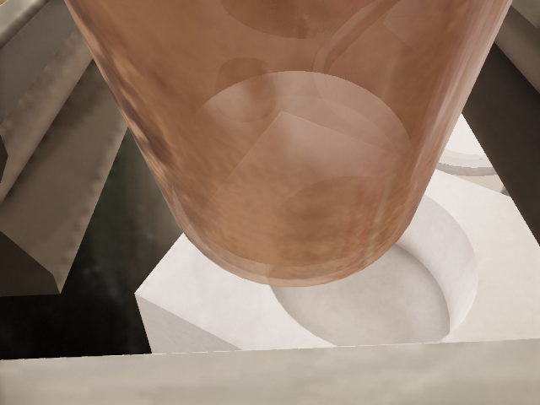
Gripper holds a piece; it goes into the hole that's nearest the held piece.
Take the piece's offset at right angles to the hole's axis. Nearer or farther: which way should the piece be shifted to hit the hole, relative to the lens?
Farther
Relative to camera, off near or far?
Near
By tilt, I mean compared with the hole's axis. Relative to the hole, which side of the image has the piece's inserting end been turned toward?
Right
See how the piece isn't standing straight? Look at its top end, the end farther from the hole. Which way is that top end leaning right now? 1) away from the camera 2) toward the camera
2
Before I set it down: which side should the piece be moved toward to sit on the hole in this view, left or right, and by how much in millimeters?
Right, 20.6 millimeters
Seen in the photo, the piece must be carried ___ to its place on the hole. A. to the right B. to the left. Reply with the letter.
A
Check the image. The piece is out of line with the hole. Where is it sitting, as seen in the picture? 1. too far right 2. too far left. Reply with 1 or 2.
2
